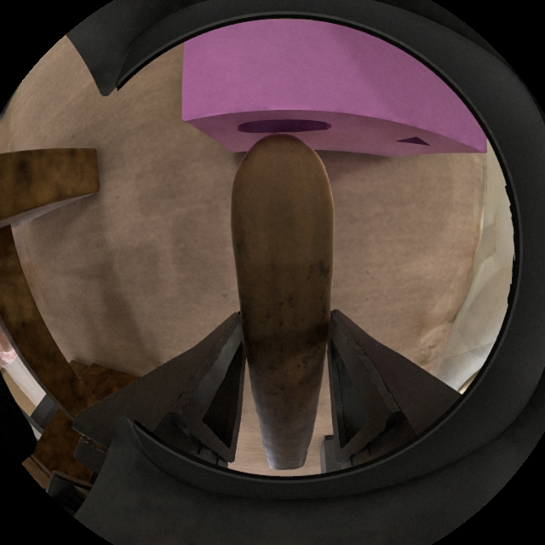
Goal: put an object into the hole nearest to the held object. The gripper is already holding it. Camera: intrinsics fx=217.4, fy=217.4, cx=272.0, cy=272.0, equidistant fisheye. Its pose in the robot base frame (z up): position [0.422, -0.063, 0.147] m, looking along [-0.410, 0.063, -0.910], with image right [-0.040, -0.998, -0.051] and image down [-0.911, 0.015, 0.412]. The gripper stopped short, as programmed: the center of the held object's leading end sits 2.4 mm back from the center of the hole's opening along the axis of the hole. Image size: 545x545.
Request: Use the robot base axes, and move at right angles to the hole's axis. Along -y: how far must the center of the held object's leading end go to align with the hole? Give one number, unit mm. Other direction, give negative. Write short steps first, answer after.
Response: Move right ≈ 1.9 mm, along [0.00, -1.00, 0.00]
Move to the far side ≈ -1.8 mm, along [0.00, 0.00, -1.00]
y: 1.9 × -1.0 + -1.8 × 0.0 = -1.9 mm
Answer: 1.9
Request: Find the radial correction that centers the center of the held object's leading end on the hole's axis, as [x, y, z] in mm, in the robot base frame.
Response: [0.0, -1.9, 1.8]
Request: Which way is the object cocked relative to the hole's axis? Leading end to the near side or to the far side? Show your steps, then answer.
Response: If it were straight, the object would be seen about 78° from end-on
It's seen about 75° from end-on
Its back end leans 78 - 75 = 3° to the near side, so its leading end points to the far side
Answer: Far side
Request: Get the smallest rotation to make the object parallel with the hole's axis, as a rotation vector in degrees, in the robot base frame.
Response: [0, -3, 0]
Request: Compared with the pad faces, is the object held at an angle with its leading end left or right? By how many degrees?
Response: 0°
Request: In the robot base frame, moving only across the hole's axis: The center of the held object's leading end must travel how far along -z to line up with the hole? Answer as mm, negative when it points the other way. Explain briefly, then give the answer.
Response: Move right ≈ 1.9 mm, along [0.00, -1.00, 0.00]
Move to the far side ≈ -1.8 mm, along [0.00, 0.00, -1.00]
z: 1.9 × 0.0 + -1.8 × -1.0 = 1.8 mm
Answer: -1.8
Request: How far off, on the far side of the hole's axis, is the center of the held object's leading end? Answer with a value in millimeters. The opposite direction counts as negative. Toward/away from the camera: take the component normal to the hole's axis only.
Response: 1.8
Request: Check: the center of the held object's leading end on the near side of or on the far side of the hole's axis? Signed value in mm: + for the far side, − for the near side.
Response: 1.8
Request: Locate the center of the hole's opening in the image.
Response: (284, 126)
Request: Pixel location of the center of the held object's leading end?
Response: (279, 134)
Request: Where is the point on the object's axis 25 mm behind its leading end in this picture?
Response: (282, 201)
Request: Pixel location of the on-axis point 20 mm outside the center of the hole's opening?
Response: (286, 180)
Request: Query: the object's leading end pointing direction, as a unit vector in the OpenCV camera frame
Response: [-0.04, -0.93, -0.36]
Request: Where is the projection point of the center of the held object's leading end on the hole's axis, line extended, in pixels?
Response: (284, 133)
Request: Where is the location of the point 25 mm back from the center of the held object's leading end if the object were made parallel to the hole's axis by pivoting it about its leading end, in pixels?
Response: (281, 201)
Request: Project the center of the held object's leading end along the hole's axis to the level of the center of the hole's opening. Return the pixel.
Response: (278, 128)
